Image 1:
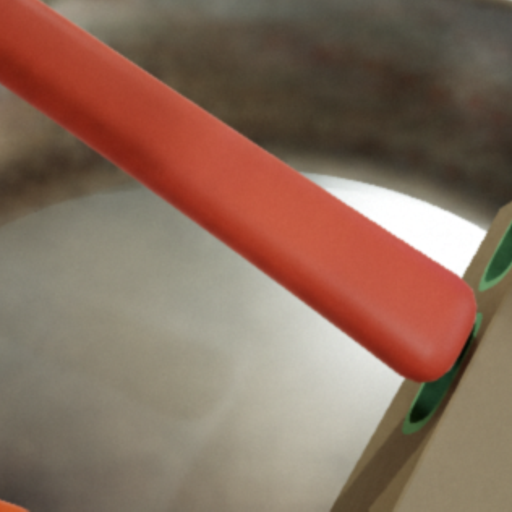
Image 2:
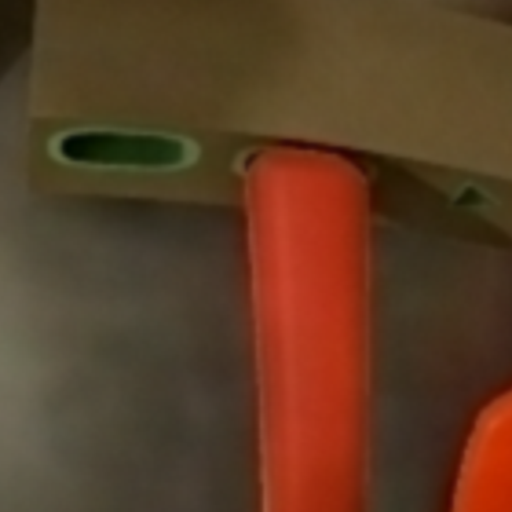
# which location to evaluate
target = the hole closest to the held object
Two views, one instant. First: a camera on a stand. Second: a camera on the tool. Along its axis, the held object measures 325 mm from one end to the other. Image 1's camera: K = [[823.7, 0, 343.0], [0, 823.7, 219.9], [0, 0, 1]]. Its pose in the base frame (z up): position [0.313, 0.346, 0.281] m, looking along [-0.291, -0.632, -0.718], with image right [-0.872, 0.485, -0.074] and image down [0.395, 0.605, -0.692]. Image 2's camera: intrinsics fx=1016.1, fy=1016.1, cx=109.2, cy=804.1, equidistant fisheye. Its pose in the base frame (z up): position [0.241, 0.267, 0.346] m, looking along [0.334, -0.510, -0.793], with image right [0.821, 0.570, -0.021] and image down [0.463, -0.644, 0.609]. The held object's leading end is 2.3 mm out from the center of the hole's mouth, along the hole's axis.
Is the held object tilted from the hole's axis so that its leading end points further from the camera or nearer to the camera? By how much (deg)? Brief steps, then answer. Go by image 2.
If it were straight, the held object would be seen about 56° from end-on
It's seen about 62° from end-on
Its rear end leans 62 - 56 = 6° further from the camera, so its leading end points nearer to the camera
So: 6° nearer

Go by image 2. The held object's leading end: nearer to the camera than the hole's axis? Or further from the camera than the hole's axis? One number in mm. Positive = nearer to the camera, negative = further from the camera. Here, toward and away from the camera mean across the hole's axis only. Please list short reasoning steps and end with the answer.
Image 2: leading end at (305, 156), hole at (305, 169)
Image 1: leading end at (460, 345), hole at (442, 371)
Let g be the gap along the axis, d the offset away from image 2's camera, and s the offset to the right in image 2
s ≈ 0.1 mm
In image 2 it looks -2.3 mm out along the axis: 0.83 g + 0.55 d = -2.3
In image 1 it looks -5.1 mm across the axis (down is positive): 0.7 d + 0.72 s = -5.1
Solving: g = 2.1 mm, d = -7.4 mm
So: 7.4
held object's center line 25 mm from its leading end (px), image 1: (335, 259)
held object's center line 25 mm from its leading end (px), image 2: (310, 289)
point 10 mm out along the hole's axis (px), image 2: (308, 215)
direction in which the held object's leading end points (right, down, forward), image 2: [0.01, -0.99, -0.15]
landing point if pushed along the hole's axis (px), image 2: (304, 145)
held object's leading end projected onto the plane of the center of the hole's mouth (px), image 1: (470, 353)
